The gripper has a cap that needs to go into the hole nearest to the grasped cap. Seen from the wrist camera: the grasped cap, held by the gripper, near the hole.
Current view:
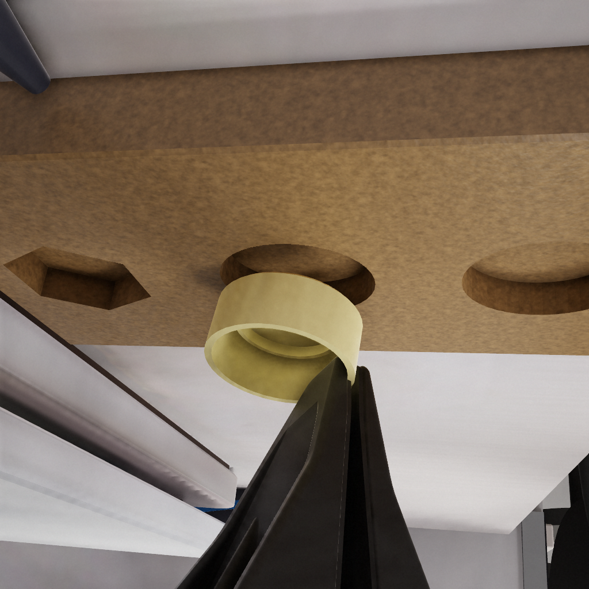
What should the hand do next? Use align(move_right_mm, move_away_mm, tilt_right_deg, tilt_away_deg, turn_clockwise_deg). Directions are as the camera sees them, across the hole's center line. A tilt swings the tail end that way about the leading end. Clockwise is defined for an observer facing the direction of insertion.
align(0.7, -3.4, 6, 11, 0)
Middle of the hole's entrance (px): [297, 281]
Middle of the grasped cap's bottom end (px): [290, 314]
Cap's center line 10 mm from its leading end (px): [281, 354]
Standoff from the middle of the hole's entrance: 6.2 mm
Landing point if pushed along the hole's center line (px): [293, 287]
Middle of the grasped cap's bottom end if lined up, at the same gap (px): [294, 308]
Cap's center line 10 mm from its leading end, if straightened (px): [286, 358]
